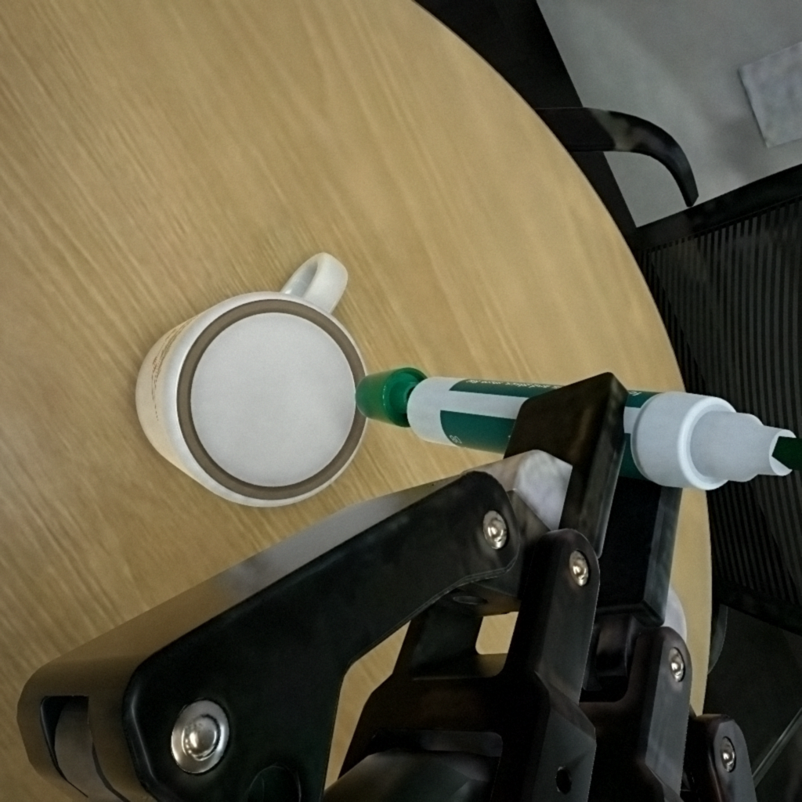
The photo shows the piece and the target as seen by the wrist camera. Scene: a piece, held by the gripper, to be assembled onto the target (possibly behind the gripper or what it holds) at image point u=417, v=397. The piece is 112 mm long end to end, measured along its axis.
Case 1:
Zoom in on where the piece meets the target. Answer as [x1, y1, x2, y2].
[310, 310, 520, 520]
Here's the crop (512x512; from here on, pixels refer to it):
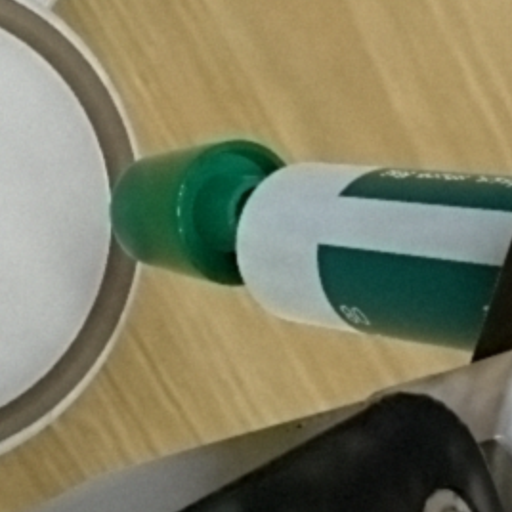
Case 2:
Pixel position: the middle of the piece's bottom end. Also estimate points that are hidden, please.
[303, 241]
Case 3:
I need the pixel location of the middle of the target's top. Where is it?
[260, 213]
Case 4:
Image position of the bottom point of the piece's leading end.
[298, 321]
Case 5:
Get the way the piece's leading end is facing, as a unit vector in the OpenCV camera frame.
[-0.47, -0.05, 0.88]
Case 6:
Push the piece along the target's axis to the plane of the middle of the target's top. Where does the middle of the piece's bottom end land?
[213, 236]
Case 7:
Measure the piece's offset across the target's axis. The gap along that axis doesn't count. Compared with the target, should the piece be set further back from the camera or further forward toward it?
Further back
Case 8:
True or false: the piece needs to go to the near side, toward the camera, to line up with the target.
False
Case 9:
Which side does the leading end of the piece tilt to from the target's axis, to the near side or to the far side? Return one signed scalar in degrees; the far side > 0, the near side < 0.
1
